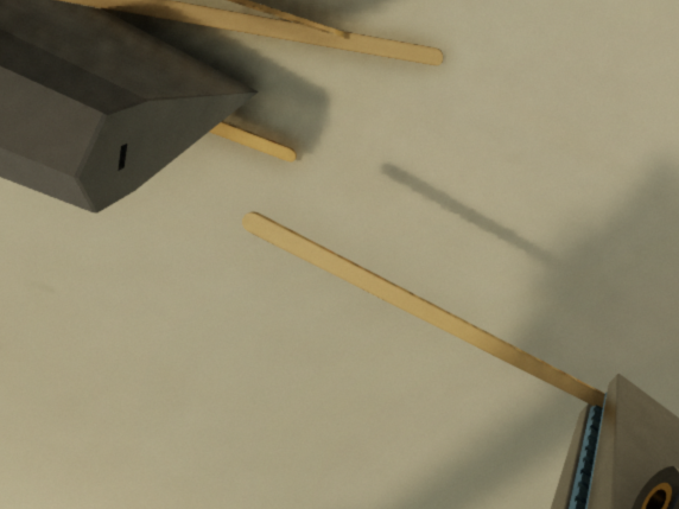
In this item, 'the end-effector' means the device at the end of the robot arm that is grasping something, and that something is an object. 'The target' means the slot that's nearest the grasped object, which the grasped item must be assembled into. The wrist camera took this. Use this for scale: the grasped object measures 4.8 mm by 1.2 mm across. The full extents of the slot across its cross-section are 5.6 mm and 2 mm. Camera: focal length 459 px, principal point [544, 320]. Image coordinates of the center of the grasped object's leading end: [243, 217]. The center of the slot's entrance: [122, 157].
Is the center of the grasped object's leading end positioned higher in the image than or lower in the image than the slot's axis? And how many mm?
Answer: 2 mm lower
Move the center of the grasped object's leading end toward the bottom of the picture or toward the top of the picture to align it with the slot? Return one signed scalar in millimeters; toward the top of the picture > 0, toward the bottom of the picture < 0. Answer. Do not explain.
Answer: 2
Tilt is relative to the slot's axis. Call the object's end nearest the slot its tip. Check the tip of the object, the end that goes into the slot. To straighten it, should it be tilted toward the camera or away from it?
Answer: Toward the camera
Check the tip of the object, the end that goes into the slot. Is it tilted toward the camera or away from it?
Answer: Away from it
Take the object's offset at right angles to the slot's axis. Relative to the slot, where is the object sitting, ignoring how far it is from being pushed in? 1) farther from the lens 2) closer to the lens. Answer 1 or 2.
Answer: 1
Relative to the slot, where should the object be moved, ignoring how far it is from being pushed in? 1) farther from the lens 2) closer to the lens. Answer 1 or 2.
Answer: 2
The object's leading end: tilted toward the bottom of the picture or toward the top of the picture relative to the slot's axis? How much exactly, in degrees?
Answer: 4.8° up
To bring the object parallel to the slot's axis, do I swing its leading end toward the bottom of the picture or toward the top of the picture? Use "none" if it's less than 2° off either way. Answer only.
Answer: down
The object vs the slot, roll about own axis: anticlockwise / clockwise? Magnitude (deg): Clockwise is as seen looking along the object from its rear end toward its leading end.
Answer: 9.3° clockwise
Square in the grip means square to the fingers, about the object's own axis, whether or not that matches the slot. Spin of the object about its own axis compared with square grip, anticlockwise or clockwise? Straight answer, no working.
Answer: clockwise
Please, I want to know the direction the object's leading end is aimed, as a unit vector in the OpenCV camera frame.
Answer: [-0.83, -0.46, -0.32]
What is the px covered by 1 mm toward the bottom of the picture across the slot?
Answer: 5.1
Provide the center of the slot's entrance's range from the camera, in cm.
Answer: 12.7 cm
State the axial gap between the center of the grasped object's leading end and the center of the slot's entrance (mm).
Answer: 22
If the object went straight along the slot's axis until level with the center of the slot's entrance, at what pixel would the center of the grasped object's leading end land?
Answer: [124, 166]
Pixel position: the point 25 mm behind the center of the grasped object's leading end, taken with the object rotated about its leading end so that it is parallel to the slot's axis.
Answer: [357, 265]
